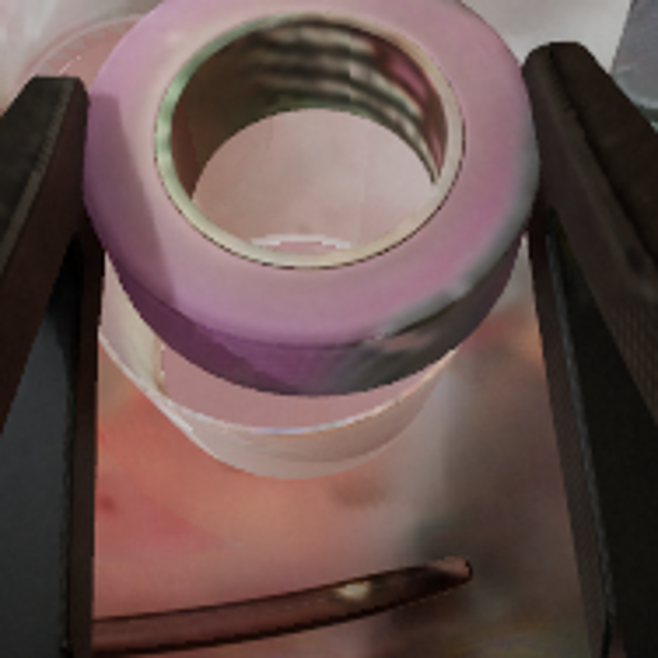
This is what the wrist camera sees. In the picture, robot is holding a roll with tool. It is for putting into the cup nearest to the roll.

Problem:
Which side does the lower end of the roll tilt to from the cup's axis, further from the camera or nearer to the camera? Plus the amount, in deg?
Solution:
Nearer, 1°

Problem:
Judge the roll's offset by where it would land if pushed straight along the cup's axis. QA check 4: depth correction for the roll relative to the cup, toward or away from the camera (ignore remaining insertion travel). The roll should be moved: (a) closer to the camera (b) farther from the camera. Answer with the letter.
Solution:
b

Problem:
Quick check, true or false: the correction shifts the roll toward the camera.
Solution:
False

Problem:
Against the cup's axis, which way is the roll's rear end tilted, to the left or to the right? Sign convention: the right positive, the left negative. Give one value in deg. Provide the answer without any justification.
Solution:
0

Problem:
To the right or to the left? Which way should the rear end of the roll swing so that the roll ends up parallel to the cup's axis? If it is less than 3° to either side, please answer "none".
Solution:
none

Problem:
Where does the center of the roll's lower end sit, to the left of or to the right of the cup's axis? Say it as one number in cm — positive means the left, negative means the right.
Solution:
-0.41

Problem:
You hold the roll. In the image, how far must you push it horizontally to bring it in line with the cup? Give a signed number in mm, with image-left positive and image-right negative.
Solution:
+4.1 mm

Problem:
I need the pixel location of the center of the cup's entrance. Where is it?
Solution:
(281, 243)

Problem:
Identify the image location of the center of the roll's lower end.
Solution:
(313, 208)

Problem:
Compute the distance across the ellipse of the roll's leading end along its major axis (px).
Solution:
413 px

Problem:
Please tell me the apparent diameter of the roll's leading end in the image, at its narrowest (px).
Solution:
349 px

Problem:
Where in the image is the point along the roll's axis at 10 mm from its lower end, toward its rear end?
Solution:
(311, 165)

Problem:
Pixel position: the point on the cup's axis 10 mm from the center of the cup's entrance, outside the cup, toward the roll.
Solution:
(277, 213)

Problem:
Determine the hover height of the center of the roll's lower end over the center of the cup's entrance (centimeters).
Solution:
3.24 cm

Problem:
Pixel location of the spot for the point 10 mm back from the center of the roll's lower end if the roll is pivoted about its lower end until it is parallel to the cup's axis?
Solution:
(311, 167)
